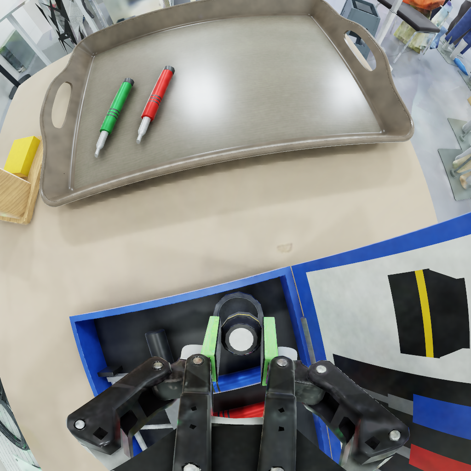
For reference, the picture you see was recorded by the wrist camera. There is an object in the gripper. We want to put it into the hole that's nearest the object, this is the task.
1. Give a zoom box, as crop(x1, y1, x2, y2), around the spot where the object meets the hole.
crop(220, 270, 330, 380)
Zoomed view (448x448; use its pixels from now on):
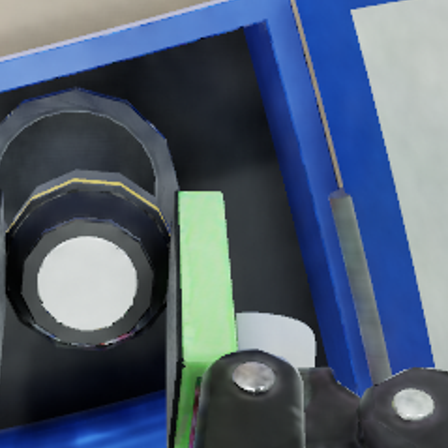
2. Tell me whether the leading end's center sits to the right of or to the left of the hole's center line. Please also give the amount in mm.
3.0 mm right
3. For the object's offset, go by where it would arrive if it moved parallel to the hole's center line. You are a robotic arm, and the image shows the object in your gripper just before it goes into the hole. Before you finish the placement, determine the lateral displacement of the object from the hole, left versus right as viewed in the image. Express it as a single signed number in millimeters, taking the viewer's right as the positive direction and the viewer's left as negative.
+3.0 mm
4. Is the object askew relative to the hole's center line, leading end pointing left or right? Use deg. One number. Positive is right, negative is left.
1
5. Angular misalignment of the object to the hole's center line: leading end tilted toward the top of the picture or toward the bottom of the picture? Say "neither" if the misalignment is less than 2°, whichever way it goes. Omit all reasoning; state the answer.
neither
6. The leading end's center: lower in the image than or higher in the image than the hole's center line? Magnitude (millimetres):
7.7 mm lower
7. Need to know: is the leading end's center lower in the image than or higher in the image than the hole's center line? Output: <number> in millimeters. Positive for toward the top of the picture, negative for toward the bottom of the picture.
-7.7
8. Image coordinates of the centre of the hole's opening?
(74, 192)
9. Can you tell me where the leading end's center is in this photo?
(90, 247)
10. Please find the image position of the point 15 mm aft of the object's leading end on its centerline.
(88, 268)
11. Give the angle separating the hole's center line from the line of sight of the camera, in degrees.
11
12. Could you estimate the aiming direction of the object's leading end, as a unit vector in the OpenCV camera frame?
[0.05, 0.17, 0.98]
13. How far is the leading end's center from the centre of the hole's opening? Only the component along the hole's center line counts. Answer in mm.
Hard to tell from nearly end-on: probably 5 to 24 mm. A side view would help.
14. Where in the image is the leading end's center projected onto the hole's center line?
(73, 205)
